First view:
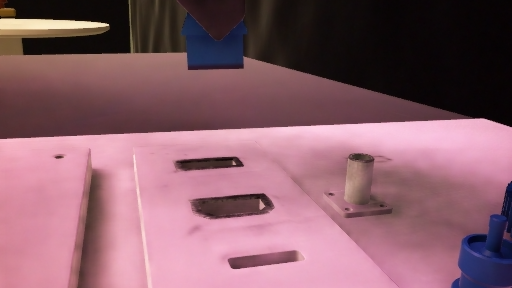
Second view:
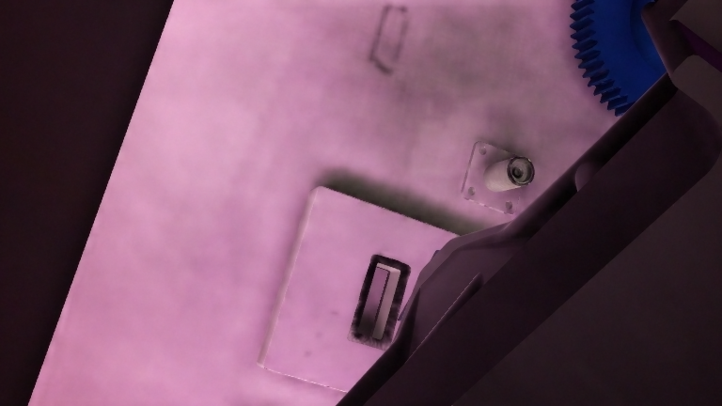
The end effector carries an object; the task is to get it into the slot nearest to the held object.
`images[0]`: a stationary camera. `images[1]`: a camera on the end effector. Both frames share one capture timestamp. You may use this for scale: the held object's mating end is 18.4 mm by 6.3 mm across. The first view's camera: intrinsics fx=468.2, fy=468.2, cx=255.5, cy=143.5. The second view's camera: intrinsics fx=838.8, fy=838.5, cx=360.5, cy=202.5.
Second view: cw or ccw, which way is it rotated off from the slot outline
cw
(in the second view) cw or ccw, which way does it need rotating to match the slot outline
ccw
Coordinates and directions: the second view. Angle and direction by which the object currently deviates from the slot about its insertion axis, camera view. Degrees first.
13° clockwise
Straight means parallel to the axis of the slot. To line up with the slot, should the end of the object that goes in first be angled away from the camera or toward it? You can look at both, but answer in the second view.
toward
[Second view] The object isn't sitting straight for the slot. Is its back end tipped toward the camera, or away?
Toward
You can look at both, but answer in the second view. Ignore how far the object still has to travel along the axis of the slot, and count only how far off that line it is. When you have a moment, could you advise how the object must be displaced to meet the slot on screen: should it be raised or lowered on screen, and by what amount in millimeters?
Lowered, 2.7 mm
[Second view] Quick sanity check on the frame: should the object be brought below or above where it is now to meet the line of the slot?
Below
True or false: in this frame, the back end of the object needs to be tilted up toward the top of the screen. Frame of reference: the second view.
True
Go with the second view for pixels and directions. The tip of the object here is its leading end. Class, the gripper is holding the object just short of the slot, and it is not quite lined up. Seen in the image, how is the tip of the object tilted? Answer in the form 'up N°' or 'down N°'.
up 2°
